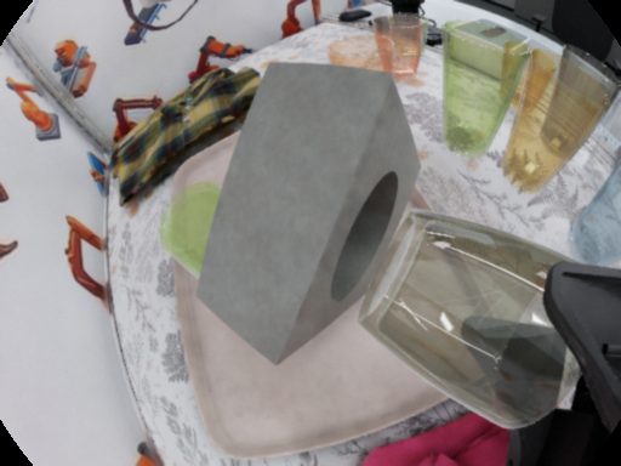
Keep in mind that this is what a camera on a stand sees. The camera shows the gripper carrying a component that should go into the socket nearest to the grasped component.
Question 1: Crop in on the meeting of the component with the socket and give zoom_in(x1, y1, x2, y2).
zoom_in(210, 86, 590, 466)
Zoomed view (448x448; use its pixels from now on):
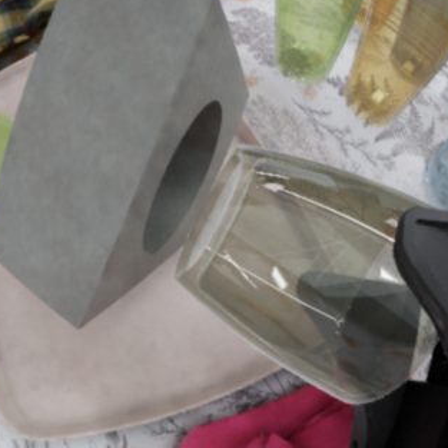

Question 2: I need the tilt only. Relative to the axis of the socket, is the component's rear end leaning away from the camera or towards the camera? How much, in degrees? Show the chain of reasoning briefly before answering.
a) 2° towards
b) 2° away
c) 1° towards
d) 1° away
If it were straight, the component would be seen about 84° from end-on
It's seen about 83° from end-on
Its rear end leans 84 - 83 = 1° towards the camera, so its leading end points away from the camera
Answer: c

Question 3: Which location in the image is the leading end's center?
[211, 213]

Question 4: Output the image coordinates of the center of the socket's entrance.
[188, 180]

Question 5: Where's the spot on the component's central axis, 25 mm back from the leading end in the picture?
[273, 244]

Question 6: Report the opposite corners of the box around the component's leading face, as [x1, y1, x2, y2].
[171, 142, 242, 280]

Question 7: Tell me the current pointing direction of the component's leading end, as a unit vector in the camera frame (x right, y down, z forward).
[-0.80, -0.40, 0.45]

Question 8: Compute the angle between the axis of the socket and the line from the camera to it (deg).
78

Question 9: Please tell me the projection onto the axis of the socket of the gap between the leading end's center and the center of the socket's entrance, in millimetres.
16.4

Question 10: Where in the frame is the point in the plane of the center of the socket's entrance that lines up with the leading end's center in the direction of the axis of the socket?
[171, 194]

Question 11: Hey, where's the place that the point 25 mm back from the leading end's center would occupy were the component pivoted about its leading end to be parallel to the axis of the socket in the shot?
[272, 244]

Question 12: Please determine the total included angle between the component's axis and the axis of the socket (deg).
2
